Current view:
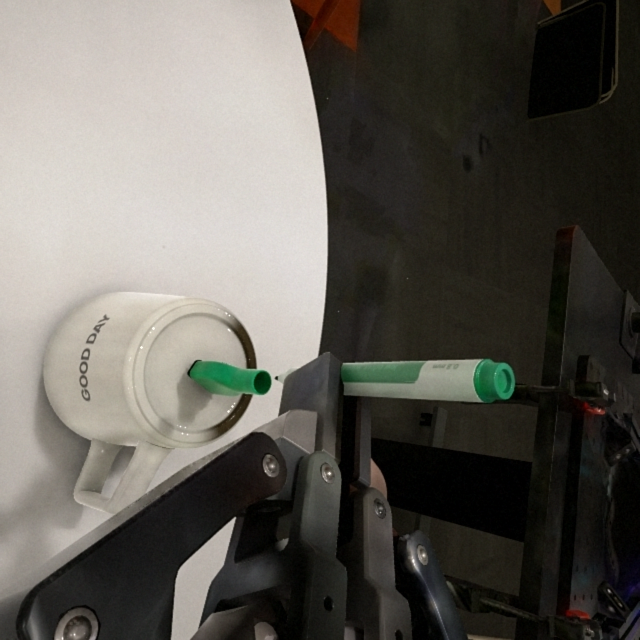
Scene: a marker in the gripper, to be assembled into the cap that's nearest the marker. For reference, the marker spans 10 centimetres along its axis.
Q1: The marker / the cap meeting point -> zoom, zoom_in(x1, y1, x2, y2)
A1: zoom_in(210, 320, 310, 420)
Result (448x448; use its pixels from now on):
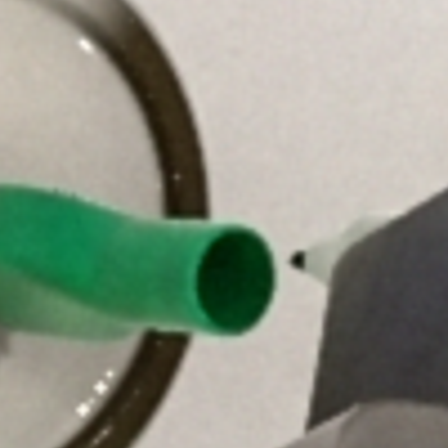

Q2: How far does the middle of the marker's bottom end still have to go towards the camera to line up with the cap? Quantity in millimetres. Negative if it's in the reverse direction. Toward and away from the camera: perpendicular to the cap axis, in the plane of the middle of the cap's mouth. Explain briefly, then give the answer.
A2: Leading end at (287, 260), cap at (235, 280)
Gap along the axis ≈ 15.3 mm
Pushed straight in, it lands at (183, 252)
Its miss has a component of 54.5 px towards the camera
Scale that way ≈ 8.48 px/mm
Offset = 54.5 / 8.48 = 6.4 mm
Answer: -6.4

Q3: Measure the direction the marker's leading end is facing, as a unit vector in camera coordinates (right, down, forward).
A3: [-0.61, 0.09, 0.79]

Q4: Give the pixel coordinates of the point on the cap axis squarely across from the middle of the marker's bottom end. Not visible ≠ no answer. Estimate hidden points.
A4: (340, 289)
